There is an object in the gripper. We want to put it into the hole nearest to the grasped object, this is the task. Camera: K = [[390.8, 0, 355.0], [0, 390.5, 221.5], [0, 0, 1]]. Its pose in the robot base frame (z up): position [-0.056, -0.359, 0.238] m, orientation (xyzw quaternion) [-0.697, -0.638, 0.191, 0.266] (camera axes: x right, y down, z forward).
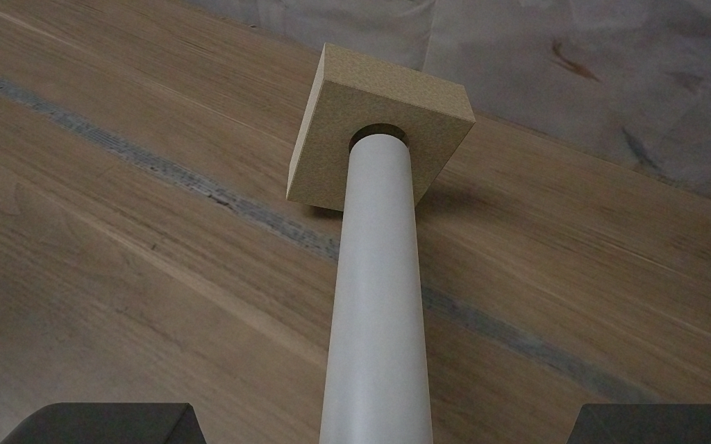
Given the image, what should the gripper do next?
Tilt the object's rear end 4° to the right and 8° away from the viewer, pivoting on its leading end. Then push it straight in.
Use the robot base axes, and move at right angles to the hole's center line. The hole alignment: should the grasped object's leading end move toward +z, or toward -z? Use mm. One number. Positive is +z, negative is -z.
-0.3
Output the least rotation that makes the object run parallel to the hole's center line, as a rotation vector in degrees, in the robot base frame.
[1, 7, 5]
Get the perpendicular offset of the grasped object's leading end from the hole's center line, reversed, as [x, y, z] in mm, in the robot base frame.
[0.0, 0.4, -0.3]
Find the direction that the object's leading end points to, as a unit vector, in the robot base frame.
[-0.98, 0.17, -0.12]
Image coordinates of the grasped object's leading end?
[379, 158]
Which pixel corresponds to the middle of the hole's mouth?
[379, 148]
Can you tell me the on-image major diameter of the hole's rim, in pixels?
61 px
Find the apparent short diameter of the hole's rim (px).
46 px
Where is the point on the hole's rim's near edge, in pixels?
[376, 123]
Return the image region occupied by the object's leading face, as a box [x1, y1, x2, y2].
[349, 132, 409, 182]
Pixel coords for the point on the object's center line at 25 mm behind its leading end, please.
[379, 181]
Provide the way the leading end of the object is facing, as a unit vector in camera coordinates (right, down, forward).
[0.05, -0.71, 0.71]
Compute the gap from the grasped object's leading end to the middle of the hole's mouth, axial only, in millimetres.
11.3 mm
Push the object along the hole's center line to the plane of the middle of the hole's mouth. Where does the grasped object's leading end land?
[378, 147]
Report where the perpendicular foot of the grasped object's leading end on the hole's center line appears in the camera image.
[380, 159]
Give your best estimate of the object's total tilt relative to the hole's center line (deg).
8°
